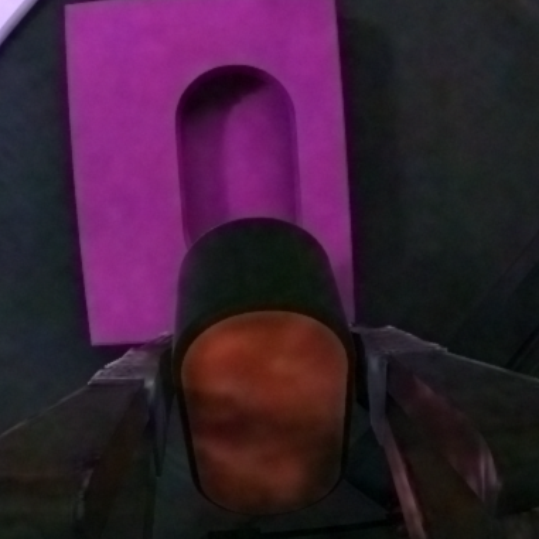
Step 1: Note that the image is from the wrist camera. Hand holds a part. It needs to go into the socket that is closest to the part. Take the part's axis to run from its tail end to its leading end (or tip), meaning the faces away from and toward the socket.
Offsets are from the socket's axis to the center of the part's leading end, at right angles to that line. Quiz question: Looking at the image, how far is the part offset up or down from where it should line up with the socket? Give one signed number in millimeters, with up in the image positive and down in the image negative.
-39.5 mm

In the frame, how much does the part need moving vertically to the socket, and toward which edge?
39.5 mm, toward the top edge

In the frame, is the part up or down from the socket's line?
It's down from the line in the frame.

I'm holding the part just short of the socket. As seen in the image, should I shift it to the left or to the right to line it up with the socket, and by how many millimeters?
To the left, 4.2 mm

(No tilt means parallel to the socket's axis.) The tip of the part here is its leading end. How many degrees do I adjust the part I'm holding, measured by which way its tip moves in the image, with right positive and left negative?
2°

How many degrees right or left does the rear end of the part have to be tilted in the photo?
2° left.

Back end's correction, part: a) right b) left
b

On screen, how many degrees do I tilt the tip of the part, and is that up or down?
24°, down

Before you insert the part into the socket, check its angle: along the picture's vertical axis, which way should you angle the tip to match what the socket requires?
Down
